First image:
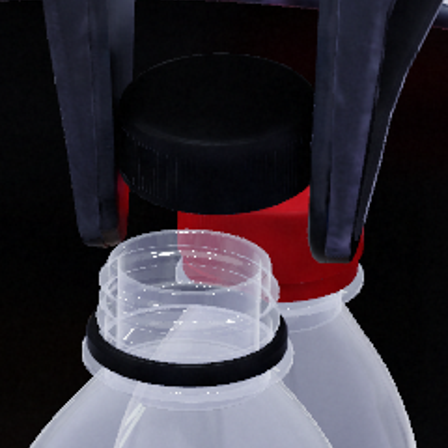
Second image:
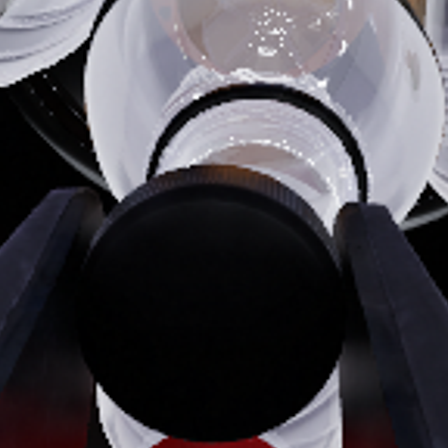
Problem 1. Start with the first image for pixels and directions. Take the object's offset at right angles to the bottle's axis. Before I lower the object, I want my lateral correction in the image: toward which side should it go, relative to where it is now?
The left.
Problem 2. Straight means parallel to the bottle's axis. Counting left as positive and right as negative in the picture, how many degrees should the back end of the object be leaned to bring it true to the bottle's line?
-2°
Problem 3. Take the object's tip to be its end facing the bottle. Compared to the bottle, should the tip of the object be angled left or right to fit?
Left.
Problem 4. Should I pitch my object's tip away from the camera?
No.
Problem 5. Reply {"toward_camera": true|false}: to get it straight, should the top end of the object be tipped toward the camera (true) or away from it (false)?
{"toward_camera": false}
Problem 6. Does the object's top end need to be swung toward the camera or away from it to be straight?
The top end needs to be swung away from the camera.
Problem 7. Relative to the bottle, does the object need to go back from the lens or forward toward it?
Forward toward the lens, 1.6 mm.
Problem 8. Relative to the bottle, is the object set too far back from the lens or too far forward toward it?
Too far back from the lens, 1.6 mm.
